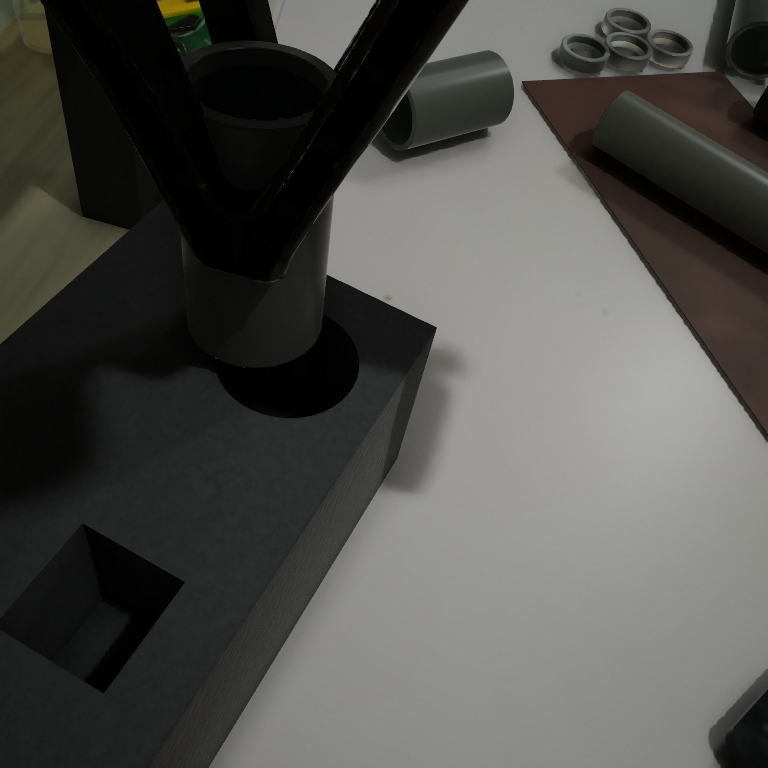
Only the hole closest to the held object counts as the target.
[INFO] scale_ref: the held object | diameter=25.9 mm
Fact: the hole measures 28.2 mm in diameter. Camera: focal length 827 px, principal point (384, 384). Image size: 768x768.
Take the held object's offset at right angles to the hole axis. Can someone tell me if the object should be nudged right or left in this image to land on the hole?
It should be nudged right.
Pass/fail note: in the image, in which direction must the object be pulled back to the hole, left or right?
Right
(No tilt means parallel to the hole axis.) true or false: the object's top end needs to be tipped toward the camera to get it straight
true
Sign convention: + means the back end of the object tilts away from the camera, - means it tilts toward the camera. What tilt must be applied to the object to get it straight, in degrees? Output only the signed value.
-4
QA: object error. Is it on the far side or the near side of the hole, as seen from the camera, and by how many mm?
Far side, 6.3 mm
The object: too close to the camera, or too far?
Too far
